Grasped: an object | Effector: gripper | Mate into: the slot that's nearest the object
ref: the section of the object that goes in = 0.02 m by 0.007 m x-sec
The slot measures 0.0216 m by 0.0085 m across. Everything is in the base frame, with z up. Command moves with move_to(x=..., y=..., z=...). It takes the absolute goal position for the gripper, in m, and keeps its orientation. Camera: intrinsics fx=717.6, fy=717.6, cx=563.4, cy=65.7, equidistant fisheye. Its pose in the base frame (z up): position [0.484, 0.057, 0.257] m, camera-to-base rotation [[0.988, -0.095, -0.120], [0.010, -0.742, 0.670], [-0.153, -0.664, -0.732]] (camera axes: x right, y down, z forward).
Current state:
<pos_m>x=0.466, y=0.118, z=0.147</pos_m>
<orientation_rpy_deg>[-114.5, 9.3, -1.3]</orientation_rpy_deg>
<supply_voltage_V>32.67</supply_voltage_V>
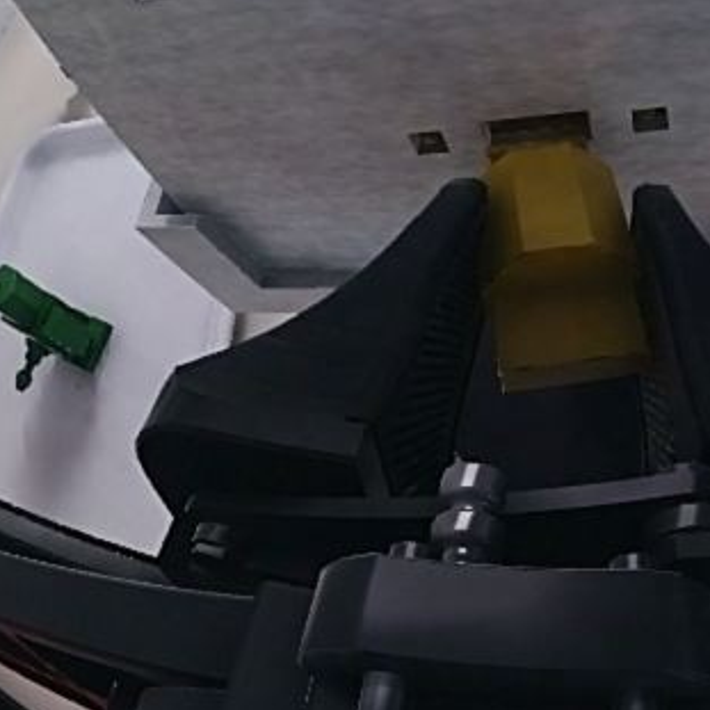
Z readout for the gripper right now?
0.147 m
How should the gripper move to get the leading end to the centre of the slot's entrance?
move_to(x=0.466, y=0.123, z=0.147)
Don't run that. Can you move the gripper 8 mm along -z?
move_to(x=0.466, y=0.118, z=0.139)
